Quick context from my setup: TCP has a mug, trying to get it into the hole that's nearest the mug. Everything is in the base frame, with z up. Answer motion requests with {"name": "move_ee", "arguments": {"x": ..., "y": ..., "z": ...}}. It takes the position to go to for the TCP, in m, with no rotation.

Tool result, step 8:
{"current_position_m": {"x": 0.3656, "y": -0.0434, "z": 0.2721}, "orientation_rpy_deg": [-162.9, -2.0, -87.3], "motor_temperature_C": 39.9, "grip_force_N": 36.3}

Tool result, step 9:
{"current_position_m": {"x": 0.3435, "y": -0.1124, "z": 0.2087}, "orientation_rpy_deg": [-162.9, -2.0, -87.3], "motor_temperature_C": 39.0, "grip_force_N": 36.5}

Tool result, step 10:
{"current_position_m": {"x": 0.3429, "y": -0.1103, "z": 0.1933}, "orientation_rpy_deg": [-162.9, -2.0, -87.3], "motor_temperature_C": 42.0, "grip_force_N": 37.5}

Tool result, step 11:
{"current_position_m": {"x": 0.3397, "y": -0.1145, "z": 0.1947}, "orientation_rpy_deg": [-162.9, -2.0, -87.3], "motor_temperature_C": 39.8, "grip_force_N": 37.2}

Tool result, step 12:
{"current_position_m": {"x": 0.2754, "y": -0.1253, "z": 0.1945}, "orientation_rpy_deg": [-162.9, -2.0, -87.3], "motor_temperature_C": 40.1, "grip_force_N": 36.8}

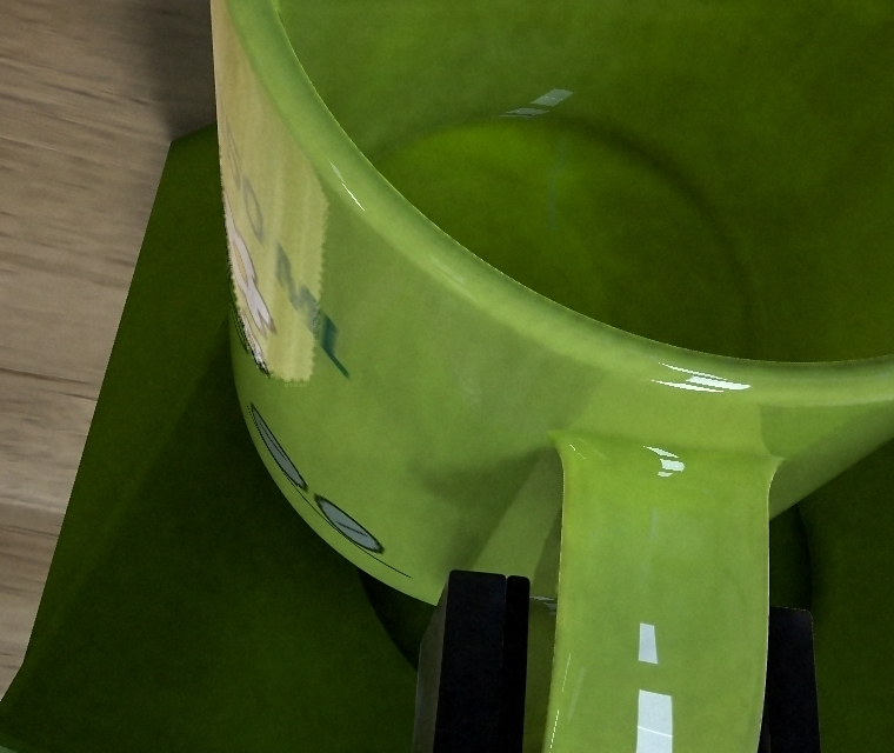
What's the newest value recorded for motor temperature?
40.1 C
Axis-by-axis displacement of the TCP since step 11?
{"x": -0.0643, "y": -0.0108, "z": -0.0002}
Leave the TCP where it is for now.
{"name": "move_ee", "arguments": {"x": 0.2754, "y": -0.1253, "z": 0.1945}}
